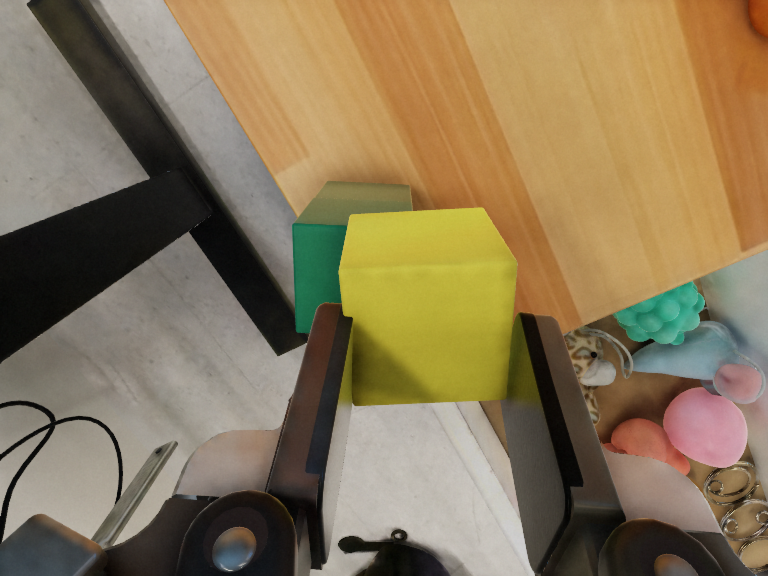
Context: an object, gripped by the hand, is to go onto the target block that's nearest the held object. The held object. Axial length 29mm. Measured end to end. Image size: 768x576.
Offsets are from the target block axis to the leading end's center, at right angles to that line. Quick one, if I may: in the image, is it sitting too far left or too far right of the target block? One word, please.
right

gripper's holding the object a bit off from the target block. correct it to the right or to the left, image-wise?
to the left

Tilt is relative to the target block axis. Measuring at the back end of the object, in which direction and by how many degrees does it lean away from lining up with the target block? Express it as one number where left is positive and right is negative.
-2°

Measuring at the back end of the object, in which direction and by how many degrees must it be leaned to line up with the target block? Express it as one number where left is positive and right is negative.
+2°

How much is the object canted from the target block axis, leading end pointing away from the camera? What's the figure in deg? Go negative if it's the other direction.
-4

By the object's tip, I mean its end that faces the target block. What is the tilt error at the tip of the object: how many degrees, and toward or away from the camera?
4° toward the camera

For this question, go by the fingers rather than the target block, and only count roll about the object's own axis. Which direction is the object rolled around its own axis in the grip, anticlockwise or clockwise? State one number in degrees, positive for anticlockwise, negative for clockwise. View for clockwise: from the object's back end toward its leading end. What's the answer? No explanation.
+6

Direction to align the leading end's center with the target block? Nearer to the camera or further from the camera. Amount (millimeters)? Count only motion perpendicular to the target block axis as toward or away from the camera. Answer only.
further, 7 mm

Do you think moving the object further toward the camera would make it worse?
Yes
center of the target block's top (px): (352, 284)
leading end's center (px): (417, 270)
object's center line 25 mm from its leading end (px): (426, 327)
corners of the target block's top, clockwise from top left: (290, 223), (416, 229), (408, 339), (294, 334)
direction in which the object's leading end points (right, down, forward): [0.00, -0.45, 0.89]
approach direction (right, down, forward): [0.03, -0.39, 0.92]
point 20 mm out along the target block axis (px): (343, 321)
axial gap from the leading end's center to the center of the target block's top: 4 mm
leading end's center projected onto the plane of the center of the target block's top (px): (417, 263)
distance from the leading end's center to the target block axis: 17 mm
